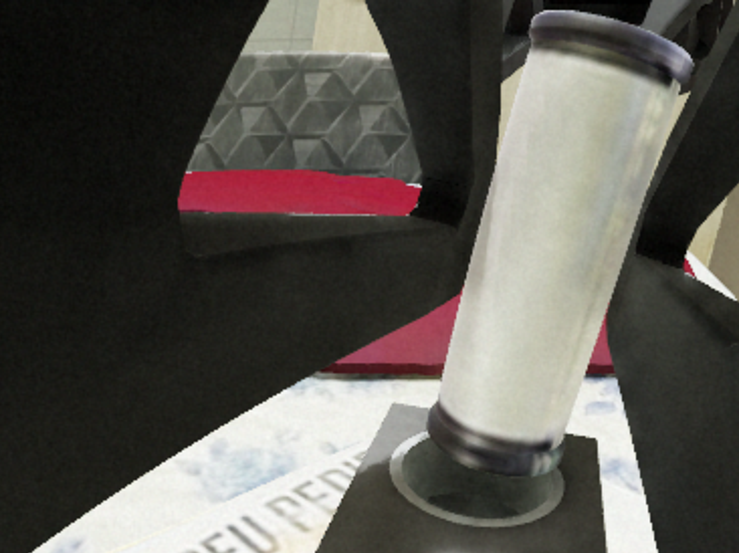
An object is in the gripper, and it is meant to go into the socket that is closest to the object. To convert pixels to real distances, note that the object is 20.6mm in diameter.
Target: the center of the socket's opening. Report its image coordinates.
x=477, y=471
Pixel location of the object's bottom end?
x=494, y=440
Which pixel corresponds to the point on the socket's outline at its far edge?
x=484, y=434
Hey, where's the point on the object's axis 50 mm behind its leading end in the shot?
x=594, y=101
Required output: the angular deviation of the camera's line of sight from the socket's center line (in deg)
57°
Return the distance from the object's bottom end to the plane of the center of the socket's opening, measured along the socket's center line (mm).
2.4 mm
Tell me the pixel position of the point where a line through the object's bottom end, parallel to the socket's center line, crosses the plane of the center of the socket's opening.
x=491, y=454
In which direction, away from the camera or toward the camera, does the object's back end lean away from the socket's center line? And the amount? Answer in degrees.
away, 3°
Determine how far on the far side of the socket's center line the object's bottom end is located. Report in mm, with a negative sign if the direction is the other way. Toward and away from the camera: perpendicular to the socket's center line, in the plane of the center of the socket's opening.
5.2
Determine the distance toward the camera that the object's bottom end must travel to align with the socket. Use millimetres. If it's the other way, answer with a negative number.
5.2
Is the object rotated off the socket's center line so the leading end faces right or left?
left
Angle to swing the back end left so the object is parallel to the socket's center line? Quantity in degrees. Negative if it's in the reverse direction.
5
